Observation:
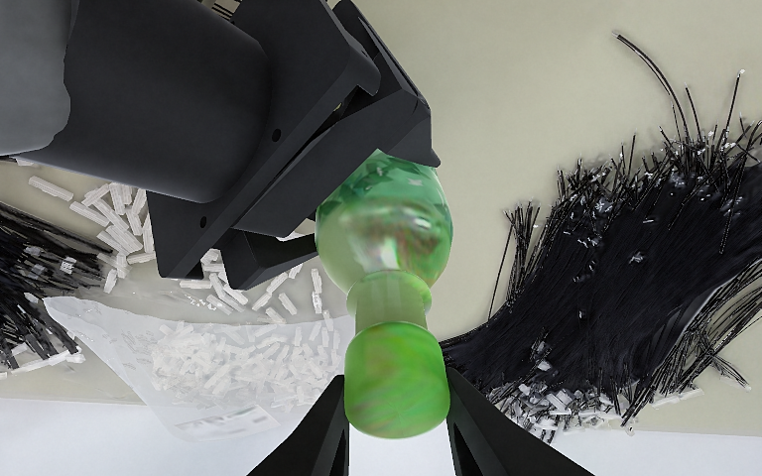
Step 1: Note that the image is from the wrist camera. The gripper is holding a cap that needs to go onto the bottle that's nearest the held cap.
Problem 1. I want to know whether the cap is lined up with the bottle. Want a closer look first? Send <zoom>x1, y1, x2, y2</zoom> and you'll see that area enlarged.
<zoom>290, 270, 480, 460</zoom>
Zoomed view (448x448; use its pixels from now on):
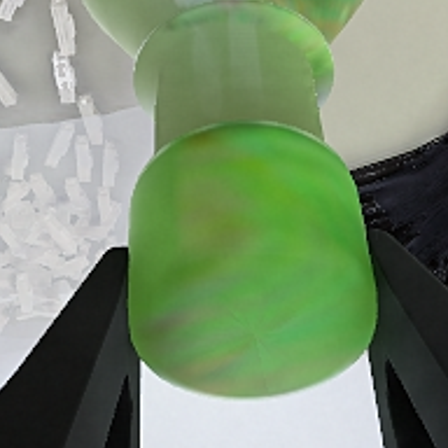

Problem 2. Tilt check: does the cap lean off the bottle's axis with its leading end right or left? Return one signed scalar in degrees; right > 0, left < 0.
-1

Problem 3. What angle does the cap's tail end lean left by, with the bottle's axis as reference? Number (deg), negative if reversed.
-1

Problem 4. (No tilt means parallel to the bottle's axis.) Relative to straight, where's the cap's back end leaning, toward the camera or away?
It's leaning toward the camera.

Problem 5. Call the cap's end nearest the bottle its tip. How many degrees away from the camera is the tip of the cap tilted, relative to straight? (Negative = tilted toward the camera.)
6°

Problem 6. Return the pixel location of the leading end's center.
[243, 202]

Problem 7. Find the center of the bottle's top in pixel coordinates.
[240, 170]

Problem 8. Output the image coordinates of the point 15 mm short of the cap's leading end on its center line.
[251, 301]

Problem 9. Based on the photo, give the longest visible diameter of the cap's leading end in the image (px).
225 px

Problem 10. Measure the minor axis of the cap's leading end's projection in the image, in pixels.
156 px

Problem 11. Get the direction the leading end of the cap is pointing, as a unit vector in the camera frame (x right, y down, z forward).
[-0.04, -0.51, 0.86]

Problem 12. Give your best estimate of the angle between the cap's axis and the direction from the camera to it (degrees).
49 degrees

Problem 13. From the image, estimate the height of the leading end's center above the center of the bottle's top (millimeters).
5.6 mm

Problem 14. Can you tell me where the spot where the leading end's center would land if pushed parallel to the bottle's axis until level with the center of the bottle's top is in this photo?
[241, 167]
